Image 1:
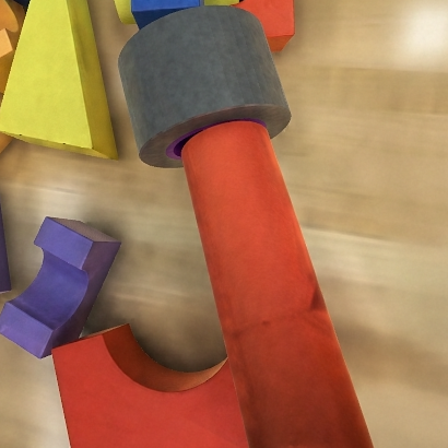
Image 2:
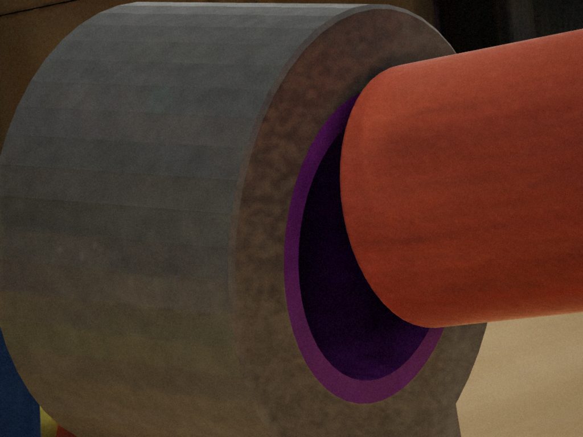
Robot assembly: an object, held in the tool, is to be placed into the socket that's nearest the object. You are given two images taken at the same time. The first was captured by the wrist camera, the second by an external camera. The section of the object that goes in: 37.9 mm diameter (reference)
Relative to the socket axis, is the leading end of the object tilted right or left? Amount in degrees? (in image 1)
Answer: 0°
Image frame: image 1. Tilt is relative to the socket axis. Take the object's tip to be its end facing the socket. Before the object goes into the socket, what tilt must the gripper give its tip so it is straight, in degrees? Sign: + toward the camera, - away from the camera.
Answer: +11°
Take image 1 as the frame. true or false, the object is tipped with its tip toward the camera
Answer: false
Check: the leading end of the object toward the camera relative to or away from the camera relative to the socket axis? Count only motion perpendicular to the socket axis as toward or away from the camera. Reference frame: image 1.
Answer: toward
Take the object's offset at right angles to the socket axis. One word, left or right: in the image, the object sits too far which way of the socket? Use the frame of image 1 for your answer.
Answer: right
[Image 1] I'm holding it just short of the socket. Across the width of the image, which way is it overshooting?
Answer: To the right.
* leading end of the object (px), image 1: (224, 145)
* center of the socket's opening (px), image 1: (216, 141)
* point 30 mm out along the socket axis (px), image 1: (234, 206)
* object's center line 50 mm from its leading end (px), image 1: (256, 259)
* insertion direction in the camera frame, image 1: [-0.26, -0.94, 0.21]
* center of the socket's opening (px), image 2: (378, 245)
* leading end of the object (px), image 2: (417, 196)
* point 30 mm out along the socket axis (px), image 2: (565, 261)
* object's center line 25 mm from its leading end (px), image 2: (570, 173)
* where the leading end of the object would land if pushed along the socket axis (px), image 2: (388, 194)
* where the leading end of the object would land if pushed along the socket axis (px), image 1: (221, 134)
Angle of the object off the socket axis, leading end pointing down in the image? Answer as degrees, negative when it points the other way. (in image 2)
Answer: 10
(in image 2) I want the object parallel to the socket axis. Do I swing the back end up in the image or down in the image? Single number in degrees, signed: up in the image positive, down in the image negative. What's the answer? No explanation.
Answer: -10
